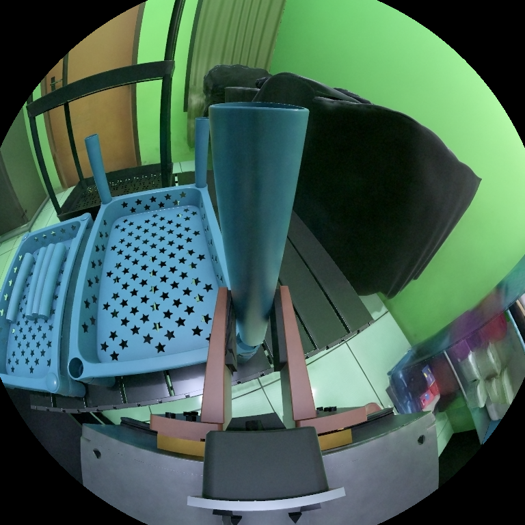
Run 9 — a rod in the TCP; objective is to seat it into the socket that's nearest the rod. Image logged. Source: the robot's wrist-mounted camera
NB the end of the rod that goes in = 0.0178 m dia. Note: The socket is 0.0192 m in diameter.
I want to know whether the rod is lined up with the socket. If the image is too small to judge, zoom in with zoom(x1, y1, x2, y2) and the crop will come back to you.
zoom(200, 280, 310, 390)
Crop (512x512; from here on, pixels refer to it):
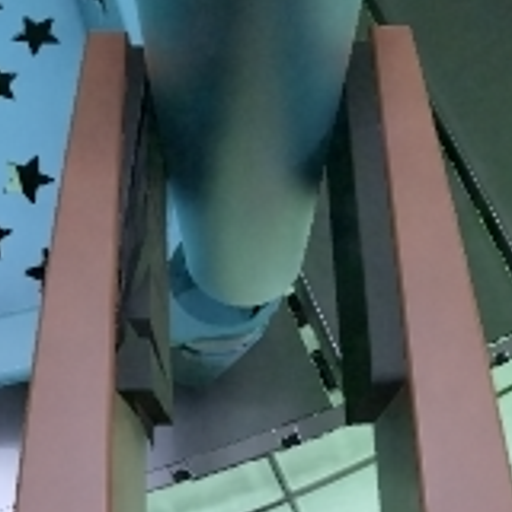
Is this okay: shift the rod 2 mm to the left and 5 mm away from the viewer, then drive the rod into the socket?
Not yet. Tilt the rod's rear end 7° to the right, pivoting on its lower end. Then make that move, and guide it straight in.
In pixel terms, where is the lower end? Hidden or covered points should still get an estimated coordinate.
(244, 254)
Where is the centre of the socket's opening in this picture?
(221, 274)
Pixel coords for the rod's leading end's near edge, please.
(224, 306)
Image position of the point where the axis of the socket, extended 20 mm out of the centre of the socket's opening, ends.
(235, 238)
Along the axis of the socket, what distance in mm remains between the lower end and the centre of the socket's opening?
29 mm
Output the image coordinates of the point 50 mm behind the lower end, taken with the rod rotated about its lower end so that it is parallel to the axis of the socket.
(306, 101)
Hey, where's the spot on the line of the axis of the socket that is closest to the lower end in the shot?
(242, 219)
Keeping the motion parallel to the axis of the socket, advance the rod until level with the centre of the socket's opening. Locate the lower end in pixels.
(223, 304)
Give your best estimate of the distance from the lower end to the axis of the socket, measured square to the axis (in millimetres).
6 mm
